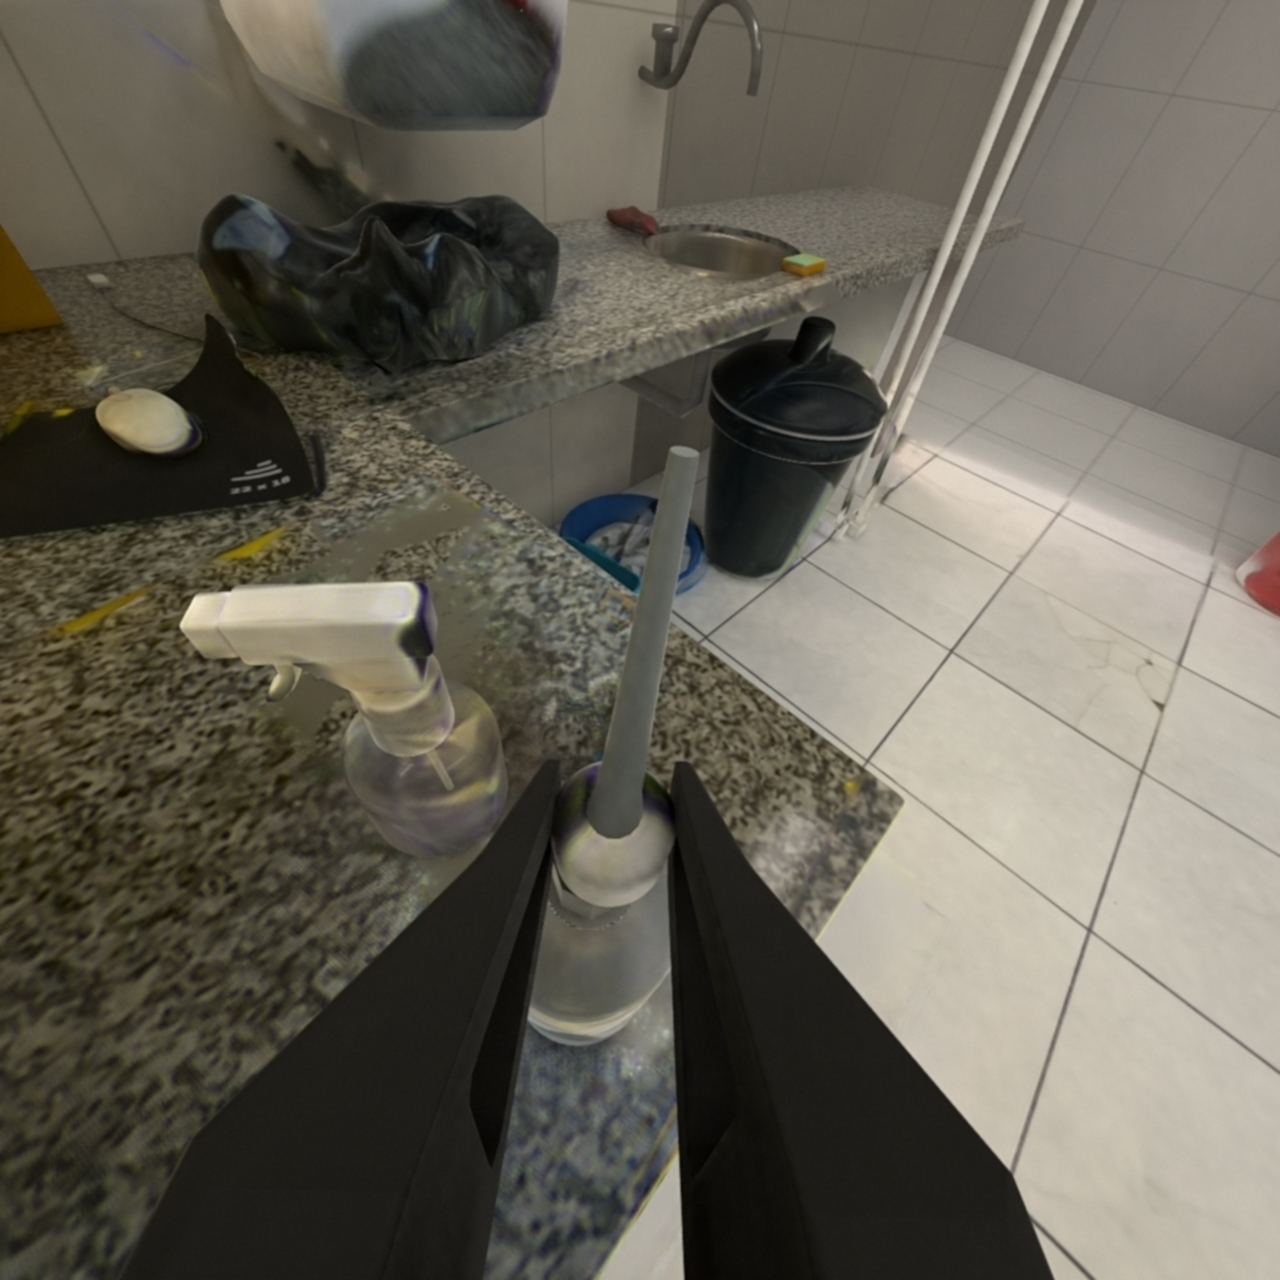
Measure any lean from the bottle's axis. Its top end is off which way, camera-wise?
Toward the camera.

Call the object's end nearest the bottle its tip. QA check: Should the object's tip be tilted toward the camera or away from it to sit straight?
The tip should be tilted 4.0° toward the camera.

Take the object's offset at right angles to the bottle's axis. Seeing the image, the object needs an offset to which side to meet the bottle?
The left

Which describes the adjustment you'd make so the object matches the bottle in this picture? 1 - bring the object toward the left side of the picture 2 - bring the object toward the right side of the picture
1

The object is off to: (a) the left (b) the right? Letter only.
b
